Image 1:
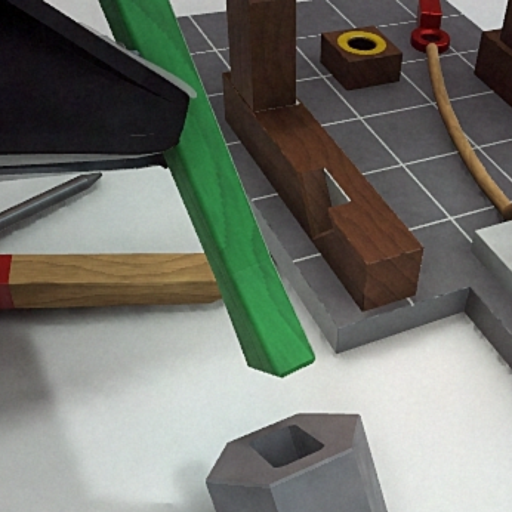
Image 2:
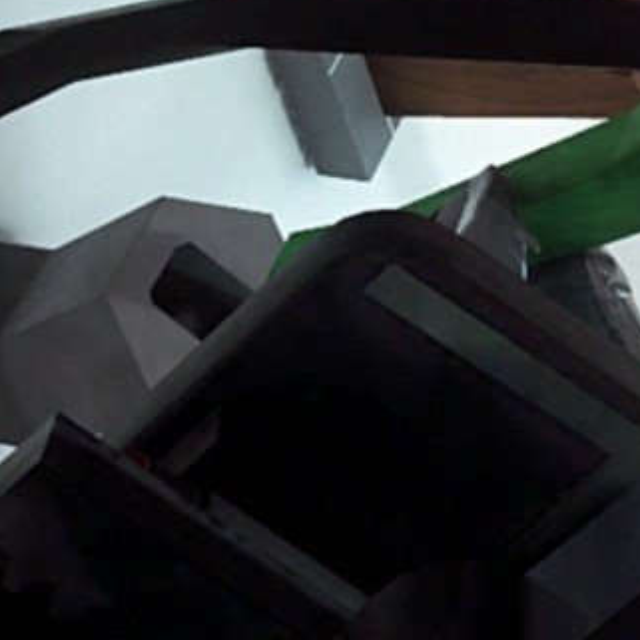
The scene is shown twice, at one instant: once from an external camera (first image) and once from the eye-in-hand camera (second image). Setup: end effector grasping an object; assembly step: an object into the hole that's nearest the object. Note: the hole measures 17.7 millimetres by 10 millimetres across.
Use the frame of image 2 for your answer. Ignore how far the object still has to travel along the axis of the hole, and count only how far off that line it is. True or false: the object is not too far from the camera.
False
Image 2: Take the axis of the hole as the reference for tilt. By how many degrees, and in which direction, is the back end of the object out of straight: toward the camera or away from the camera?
5°, toward the camera
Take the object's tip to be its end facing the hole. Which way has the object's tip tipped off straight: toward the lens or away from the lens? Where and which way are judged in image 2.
Away from the lens, by 5°.
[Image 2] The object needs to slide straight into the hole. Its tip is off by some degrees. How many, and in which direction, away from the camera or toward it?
5 degrees, away from the camera.
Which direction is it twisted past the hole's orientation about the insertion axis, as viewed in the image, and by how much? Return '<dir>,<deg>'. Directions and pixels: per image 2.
counterclockwise,3
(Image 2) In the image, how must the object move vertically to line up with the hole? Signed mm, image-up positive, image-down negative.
+2.8 mm
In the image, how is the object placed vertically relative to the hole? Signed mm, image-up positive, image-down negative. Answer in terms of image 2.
-2.8 mm
